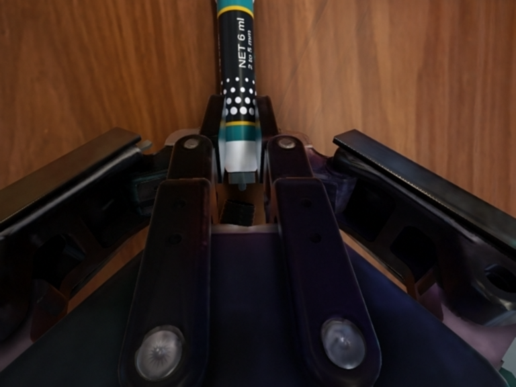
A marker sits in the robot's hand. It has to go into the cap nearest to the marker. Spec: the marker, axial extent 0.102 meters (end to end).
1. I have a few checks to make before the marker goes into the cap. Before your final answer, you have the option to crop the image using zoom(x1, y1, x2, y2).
zoom(200, 100, 320, 220)
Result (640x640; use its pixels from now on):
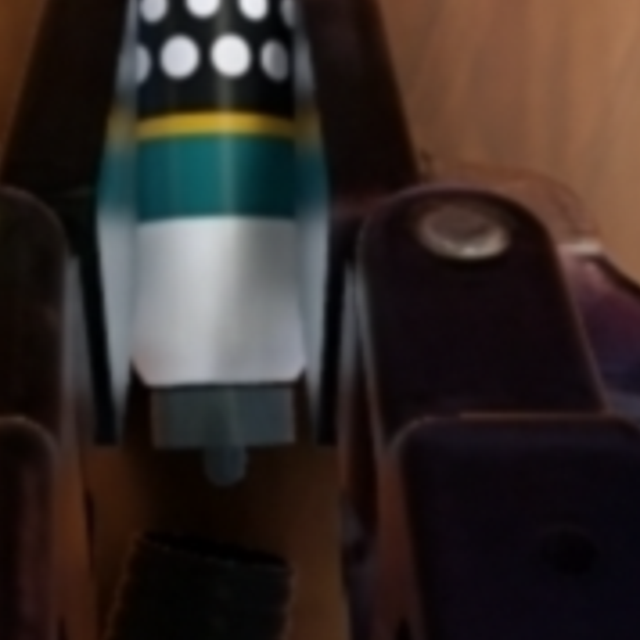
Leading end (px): [225, 485]
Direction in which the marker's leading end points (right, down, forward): [0.04, 1.00, 0.07]
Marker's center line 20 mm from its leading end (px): [216, 263]
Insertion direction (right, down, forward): [-0.20, 0.98, 0.07]

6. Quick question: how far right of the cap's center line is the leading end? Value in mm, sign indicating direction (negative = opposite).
-0.2
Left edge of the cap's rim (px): [138, 534]
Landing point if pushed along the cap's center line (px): [212, 549]

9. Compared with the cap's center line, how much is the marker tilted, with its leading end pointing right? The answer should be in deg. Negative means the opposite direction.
14

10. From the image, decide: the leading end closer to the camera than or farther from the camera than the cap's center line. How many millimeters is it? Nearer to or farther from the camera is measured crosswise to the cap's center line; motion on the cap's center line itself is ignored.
Unclear from this view: probably between 9.0 mm closer and 3.0 mm farther. I'd look again from closer, or from another side.
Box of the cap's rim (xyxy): [138, 532, 290, 567]
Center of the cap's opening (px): [215, 549]
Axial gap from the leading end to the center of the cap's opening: 6.0 mm
